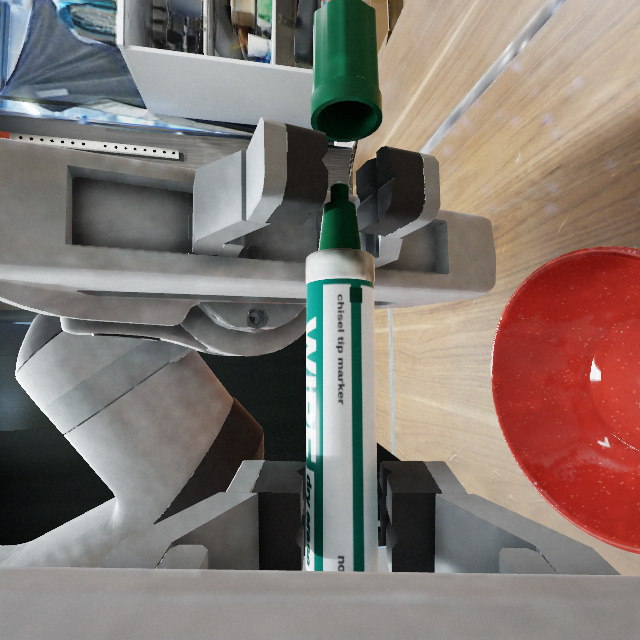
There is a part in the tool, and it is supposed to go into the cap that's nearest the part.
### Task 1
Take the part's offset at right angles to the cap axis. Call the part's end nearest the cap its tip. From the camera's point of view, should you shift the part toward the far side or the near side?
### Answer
The near side

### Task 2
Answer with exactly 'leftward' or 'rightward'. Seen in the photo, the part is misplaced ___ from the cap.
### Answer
leftward

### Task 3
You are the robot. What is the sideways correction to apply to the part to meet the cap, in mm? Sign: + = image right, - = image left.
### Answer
+2.0 mm

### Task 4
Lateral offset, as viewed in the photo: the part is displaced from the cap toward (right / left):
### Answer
Left
